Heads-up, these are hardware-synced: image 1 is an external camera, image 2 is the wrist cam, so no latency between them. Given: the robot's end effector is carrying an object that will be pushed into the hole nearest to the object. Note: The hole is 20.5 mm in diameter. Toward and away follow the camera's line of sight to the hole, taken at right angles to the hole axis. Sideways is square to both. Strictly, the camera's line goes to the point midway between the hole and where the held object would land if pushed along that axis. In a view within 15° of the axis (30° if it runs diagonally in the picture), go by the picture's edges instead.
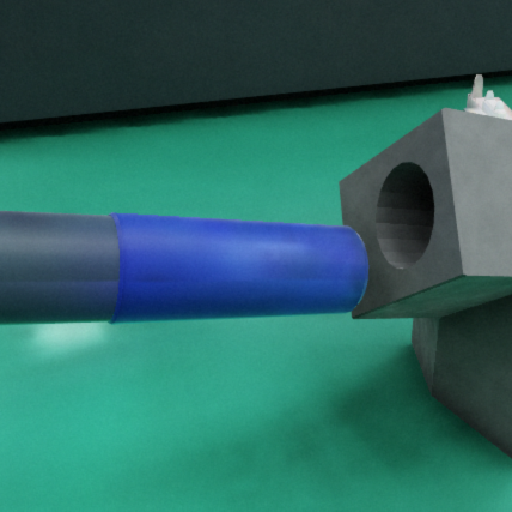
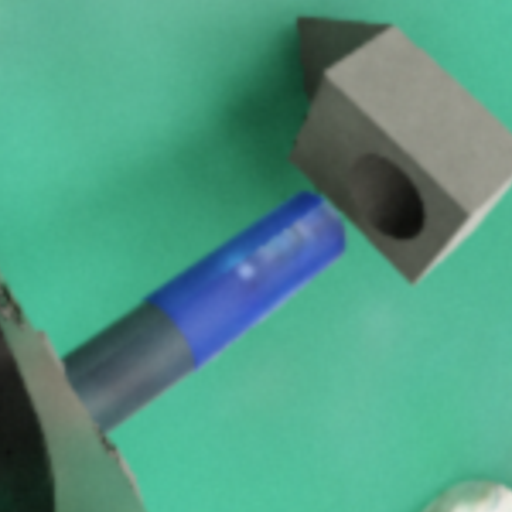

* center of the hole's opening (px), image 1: [403, 215]
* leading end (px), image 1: [349, 269]
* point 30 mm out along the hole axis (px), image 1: [254, 203]
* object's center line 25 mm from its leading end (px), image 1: [219, 268]
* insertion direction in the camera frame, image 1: [0.81, 0.04, 0.59]
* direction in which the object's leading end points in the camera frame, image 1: [0.82, 0.02, 0.58]
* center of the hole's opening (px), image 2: [385, 197]
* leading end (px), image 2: [321, 222]
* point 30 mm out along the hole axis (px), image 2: [285, 278]
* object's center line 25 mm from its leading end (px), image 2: [234, 287]
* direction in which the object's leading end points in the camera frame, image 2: [0.79, -0.51, 0.34]
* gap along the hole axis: 9.4 mm
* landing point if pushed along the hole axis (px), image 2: [350, 199]
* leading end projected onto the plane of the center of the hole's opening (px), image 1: [391, 270]
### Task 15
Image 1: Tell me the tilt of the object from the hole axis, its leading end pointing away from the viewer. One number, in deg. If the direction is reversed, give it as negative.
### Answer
-1
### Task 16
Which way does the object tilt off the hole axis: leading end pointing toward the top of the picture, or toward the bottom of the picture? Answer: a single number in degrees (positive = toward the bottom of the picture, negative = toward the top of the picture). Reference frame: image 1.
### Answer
-1
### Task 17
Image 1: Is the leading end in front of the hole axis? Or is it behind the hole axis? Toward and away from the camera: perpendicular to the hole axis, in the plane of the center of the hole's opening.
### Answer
behind
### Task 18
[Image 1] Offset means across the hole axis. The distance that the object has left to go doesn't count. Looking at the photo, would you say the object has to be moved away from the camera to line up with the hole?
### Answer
No
